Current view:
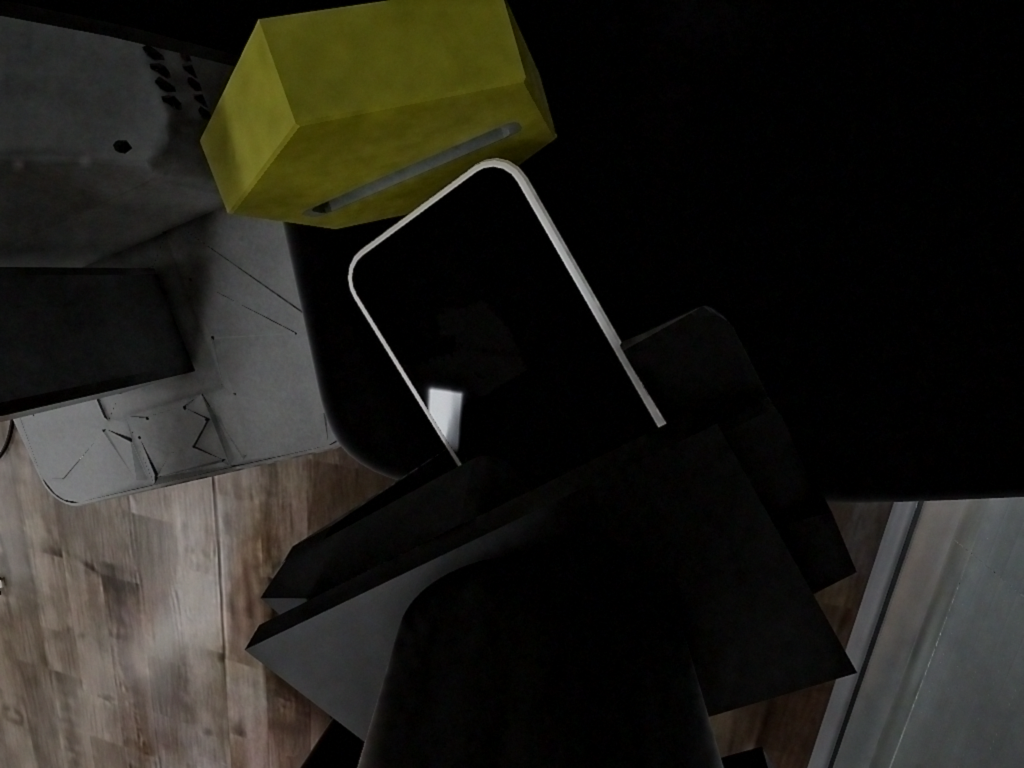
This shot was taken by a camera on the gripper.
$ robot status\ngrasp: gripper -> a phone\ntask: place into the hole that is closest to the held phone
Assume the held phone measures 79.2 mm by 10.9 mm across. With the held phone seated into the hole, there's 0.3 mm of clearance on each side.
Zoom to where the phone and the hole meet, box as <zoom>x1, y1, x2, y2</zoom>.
<zoom>90, 10, 700, 620</zoom>
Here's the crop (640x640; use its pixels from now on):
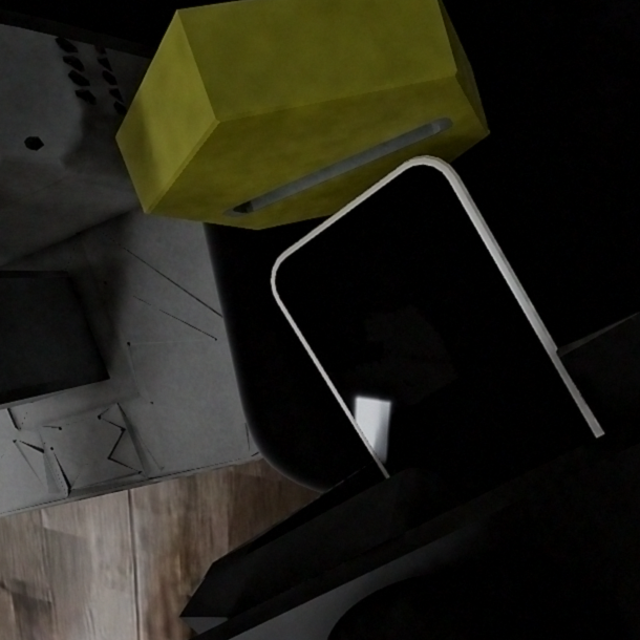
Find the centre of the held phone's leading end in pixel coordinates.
(344, 209)
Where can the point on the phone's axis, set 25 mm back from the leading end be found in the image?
(381, 272)
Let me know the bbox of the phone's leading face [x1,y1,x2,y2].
[272, 153, 421, 259]
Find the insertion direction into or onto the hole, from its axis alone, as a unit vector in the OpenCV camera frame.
[-0.30, -0.94, -0.15]
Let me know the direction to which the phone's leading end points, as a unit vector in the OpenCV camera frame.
[-0.51, -0.86, -0.08]
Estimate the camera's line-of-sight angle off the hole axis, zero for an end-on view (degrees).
73
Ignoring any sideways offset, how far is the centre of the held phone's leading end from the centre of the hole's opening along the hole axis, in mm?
13 mm
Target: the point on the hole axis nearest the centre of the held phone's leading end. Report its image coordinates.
(344, 209)
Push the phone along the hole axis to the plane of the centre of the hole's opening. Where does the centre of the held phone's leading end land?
(331, 172)
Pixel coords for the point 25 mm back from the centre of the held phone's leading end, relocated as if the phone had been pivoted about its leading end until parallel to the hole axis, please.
(367, 279)
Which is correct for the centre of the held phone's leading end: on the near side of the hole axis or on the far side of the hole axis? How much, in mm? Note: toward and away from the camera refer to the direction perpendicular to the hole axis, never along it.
0 mm
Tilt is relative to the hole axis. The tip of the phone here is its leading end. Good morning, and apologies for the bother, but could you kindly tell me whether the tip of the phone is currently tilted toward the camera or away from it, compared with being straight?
Away
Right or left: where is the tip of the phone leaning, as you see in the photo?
left
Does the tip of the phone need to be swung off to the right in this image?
Yes.
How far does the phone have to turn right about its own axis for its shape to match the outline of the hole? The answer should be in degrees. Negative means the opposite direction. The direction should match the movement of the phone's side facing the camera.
-1
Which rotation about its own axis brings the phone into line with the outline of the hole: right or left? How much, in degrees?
1° left
